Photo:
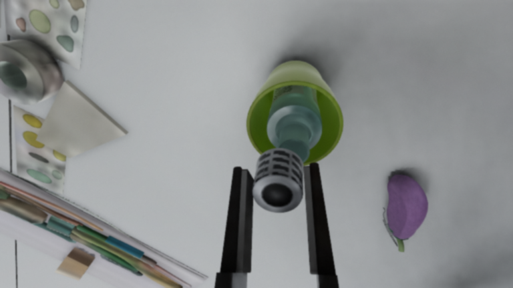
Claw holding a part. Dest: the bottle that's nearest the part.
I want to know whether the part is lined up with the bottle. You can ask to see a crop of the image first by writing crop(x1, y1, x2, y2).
crop(240, 110, 350, 220)
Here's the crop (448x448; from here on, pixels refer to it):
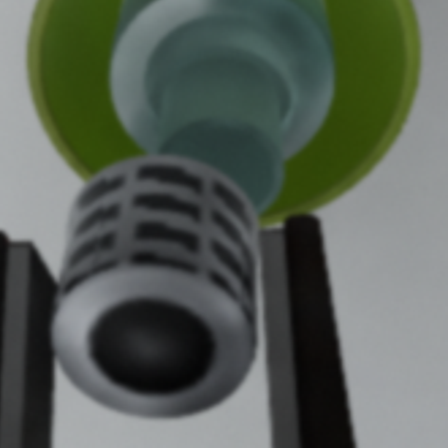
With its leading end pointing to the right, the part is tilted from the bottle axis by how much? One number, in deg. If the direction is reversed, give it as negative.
0
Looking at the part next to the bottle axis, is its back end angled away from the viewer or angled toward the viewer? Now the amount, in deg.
0°
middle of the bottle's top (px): (218, 173)
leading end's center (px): (162, 236)
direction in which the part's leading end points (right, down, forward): [0.14, -0.50, 0.85]
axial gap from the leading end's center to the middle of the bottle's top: 1.7 cm
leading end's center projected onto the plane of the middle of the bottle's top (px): (167, 171)
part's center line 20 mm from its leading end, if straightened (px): (154, 331)
